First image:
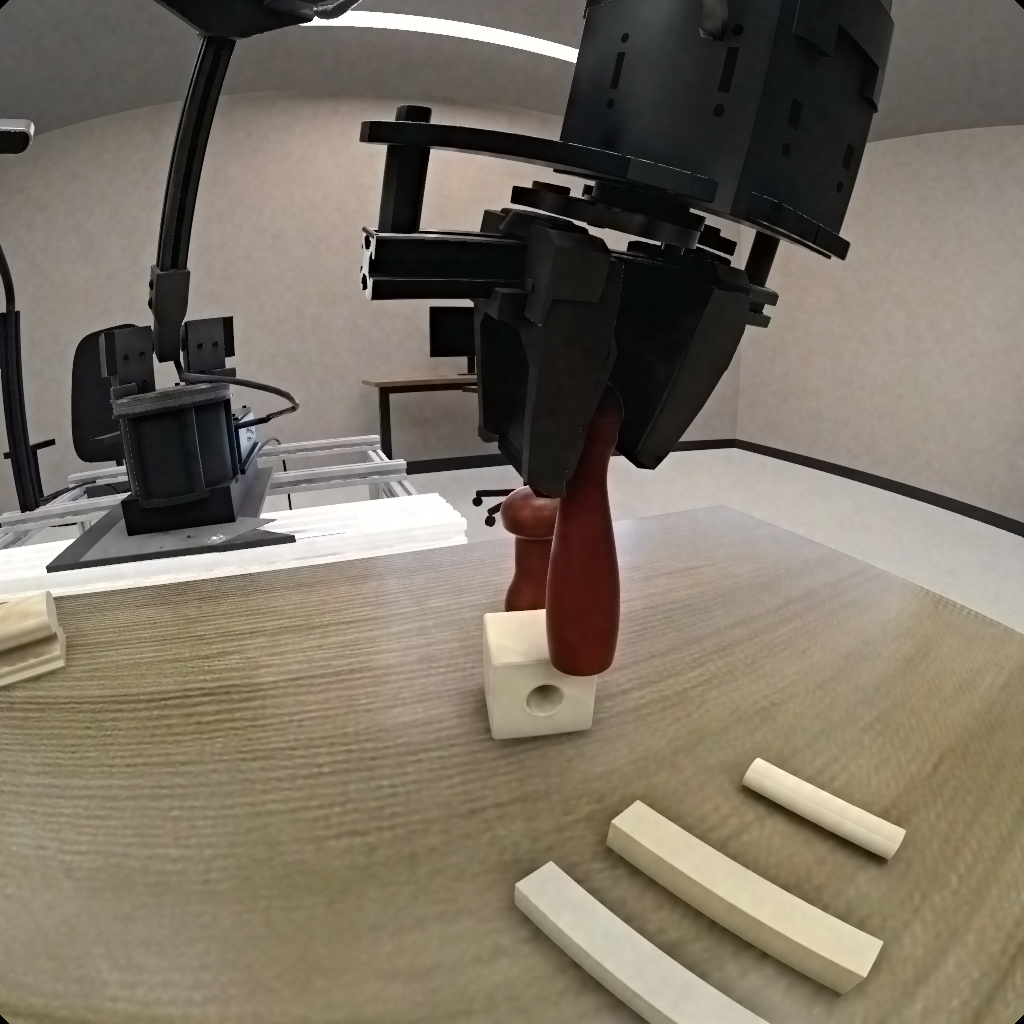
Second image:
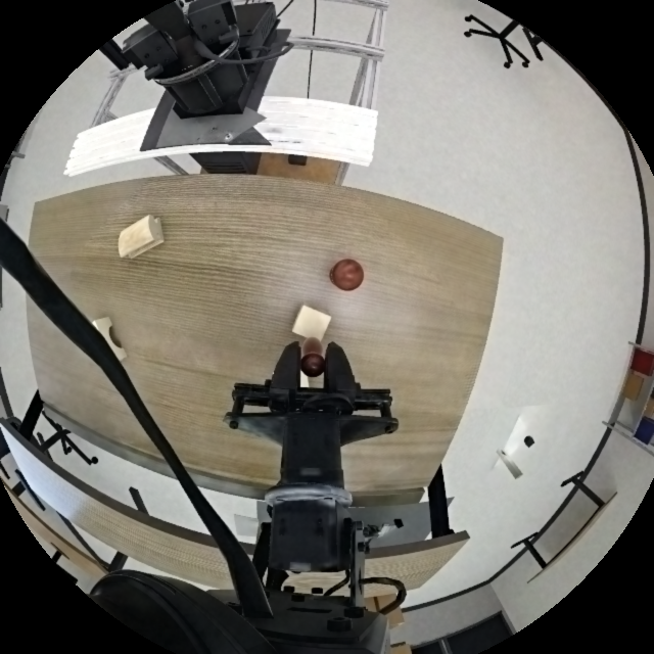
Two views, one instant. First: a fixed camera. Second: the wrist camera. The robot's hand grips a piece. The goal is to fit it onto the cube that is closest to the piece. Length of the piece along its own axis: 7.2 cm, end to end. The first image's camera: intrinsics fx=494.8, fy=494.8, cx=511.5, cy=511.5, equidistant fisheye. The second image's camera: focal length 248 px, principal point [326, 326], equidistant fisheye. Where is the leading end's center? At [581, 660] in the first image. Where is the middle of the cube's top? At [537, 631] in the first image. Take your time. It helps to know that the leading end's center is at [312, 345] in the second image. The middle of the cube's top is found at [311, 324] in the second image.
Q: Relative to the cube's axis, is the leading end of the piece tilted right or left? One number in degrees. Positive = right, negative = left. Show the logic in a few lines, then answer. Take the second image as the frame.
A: Leading end at [312, 345]
50 mm back along its center line: [312, 359]
If it were straight, that would be at [313, 362]
The difference has a component of 0.6 px left
At about 1.3 px/mm, that's 0.6 / 1.3 = 0.5 mm
Its rear end leans asin(0.5 / 50) = 1° that way, so its leading end points right
So: +1
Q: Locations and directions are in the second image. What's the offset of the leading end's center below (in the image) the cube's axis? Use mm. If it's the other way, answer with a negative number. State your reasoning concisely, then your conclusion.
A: Leading end at [312, 345], cube at [311, 324]
Gap along the axis ≈ 1.2 mm
Pushed straight on, it lands at [312, 344]
Its miss has a component of 20.4 px down in the image
Scale that way ≈ 1.01 px/mm
Offset = 20.4 / 1.01 = 20.2 mm
So: +20.2
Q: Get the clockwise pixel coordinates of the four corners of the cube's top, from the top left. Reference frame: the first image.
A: [482, 612], [574, 605], [600, 652], [492, 663]
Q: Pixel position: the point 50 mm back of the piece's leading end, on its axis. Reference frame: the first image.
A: [583, 472]
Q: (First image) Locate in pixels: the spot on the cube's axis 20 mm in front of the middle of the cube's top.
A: [538, 569]
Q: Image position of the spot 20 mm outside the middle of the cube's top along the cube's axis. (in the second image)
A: [312, 328]
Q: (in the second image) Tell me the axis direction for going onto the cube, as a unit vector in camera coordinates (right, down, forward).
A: [-0.07, -0.20, 0.98]
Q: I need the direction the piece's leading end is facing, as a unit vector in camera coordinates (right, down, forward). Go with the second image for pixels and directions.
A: [-0.06, -0.15, 0.99]
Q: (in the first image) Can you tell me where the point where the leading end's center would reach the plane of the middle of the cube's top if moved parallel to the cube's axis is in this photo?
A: [581, 663]
